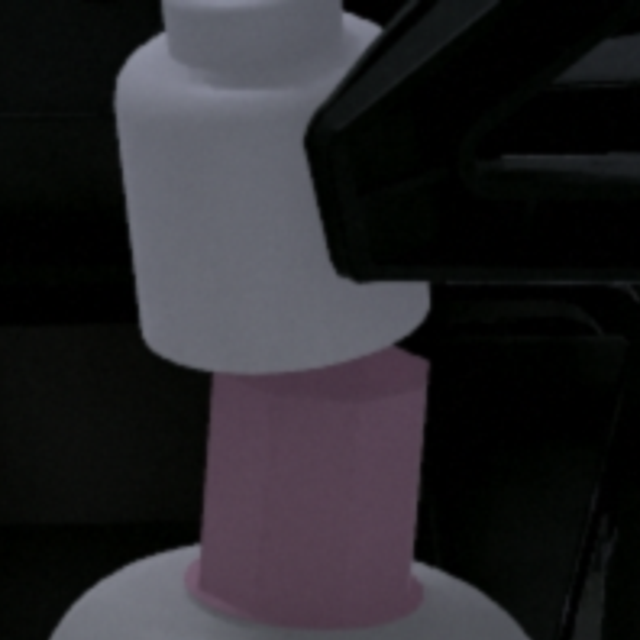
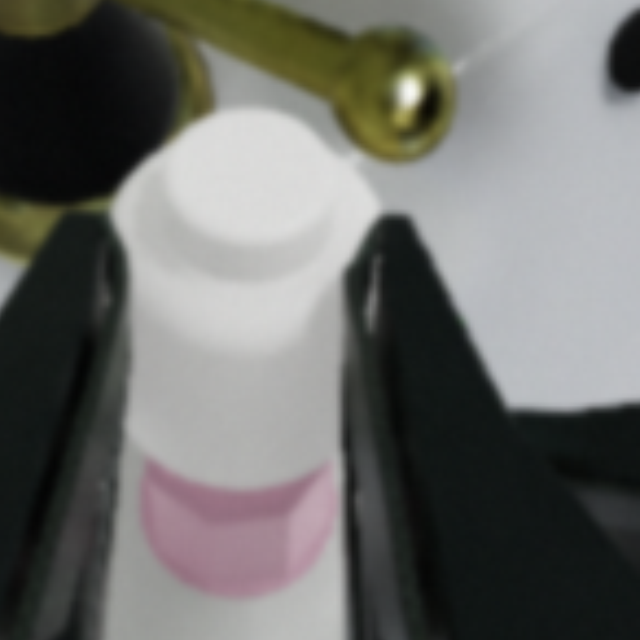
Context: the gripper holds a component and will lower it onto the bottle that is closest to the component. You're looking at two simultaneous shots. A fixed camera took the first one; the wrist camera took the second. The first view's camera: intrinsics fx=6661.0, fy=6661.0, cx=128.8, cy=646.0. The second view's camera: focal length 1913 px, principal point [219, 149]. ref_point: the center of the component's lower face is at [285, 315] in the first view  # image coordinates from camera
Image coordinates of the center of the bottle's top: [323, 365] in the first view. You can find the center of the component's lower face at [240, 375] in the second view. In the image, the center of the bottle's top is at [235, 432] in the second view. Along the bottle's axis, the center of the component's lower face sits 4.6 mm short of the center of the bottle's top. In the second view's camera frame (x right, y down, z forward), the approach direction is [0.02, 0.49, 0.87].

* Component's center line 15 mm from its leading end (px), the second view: [244, 278]
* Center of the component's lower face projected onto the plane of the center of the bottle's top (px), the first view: [281, 368]
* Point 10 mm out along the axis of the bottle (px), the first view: [332, 249]
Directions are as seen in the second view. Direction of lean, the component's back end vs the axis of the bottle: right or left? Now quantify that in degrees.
2° right
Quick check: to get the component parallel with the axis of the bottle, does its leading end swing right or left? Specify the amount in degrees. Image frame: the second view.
2° right
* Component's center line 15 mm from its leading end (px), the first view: [267, 144]
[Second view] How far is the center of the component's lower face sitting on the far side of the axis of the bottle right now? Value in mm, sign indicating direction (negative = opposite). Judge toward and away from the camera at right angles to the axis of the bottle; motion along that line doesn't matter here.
+3.7
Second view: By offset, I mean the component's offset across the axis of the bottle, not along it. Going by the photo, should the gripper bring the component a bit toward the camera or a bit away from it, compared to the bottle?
A bit toward the camera, 3.7 mm.
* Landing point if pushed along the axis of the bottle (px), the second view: [241, 394]
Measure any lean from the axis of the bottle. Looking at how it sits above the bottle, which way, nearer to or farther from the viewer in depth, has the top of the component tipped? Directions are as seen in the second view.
Away from the viewer
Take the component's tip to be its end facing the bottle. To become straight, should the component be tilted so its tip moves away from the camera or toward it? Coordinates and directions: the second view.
It should be tilted so its tip moves away from the camera.
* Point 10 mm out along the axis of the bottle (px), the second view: [234, 391]
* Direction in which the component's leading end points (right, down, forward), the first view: [0.11, 0.90, 0.42]
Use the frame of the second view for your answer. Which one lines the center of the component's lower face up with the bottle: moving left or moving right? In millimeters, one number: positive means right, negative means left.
-0.6
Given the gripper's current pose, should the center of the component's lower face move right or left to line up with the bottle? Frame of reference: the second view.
Left
